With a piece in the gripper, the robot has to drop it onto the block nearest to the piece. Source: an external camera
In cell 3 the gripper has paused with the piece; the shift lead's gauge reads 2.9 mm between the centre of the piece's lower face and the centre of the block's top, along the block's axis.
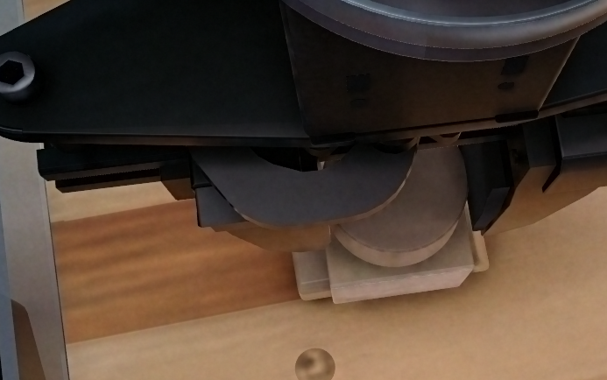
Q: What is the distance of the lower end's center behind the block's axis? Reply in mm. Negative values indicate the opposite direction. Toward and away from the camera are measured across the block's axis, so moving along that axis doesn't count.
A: +0.6
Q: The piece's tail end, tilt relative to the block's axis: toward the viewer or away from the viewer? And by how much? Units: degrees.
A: Toward, 3 degrees
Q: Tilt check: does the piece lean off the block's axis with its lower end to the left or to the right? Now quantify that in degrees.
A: Left, 1 degree
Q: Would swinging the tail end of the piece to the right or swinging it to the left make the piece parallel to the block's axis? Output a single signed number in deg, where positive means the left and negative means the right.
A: +1
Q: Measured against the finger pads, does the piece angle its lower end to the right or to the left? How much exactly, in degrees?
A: Can't tell exactly from this view: probably between 10 degrees left and 29 degrees right. A closer look or another angle would help.
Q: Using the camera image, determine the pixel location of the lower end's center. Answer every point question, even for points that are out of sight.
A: (393, 201)
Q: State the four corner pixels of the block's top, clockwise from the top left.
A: (310, 149), (452, 131), (476, 269), (329, 289)
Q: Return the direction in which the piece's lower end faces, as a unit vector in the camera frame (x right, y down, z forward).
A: [-0.09, 0.17, 0.98]
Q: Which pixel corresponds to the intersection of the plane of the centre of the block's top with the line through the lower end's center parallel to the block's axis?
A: (392, 205)
